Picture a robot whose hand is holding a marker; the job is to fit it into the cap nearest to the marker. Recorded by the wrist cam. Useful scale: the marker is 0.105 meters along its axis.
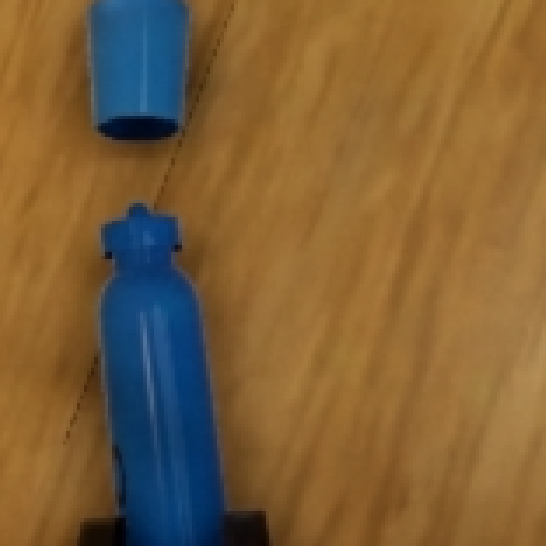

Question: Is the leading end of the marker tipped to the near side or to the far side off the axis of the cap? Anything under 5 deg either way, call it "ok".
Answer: ok
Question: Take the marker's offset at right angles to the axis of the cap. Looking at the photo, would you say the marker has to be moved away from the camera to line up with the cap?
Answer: Yes
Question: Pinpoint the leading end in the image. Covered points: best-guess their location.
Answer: x=137, y=202
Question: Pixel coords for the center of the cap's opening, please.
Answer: x=138, y=128
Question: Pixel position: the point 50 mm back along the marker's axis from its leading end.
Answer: x=172, y=514
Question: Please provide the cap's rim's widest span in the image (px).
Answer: 81 px
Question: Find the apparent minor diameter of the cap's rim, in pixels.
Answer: 25 px
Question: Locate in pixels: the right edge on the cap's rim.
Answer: x=179, y=128
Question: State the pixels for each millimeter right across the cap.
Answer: 5.8
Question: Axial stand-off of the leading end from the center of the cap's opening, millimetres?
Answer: 14.8 mm
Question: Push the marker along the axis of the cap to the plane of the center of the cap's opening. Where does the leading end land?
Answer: x=137, y=114
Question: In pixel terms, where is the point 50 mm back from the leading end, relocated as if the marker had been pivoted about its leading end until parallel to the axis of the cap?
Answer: x=135, y=516
